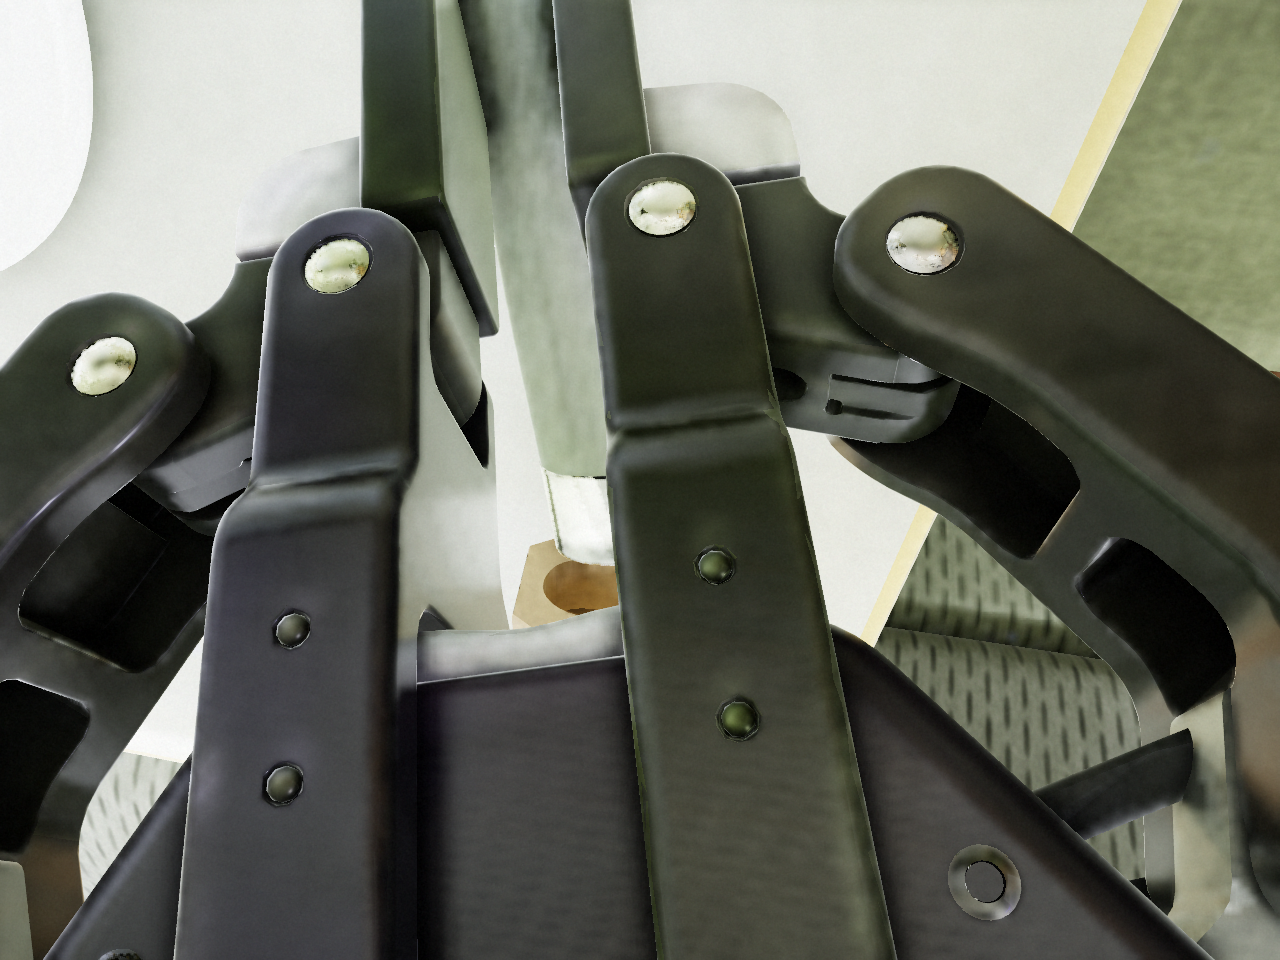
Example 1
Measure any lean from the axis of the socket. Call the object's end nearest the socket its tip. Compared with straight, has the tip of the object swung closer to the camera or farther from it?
closer
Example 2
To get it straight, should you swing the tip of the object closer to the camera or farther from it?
farther
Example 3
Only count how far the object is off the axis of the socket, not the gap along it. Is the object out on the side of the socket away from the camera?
No
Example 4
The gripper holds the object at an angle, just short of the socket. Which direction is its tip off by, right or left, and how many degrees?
Right, 10 degrees
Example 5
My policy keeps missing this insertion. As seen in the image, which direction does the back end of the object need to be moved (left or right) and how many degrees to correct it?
Right, 10 degrees
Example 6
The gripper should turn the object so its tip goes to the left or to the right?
So the tip goes to the left.
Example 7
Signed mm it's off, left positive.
-2.1 mm
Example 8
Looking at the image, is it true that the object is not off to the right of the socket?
No
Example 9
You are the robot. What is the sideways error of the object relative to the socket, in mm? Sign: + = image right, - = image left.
+2.1 mm
